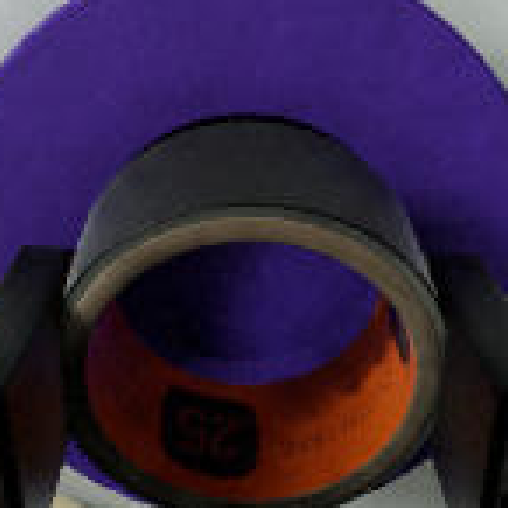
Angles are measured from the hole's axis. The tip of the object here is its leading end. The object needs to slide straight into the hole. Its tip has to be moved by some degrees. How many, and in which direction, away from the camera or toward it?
8.4 degrees, away from the camera.
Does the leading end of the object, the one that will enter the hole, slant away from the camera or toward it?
toward
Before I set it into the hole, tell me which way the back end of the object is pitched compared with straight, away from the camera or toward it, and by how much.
Away from the camera by 8.4°
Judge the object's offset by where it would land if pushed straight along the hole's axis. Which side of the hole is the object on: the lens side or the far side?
the lens side
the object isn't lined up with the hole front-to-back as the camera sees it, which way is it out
forward, toward the camera
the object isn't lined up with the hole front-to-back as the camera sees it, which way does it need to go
back, away from the camera
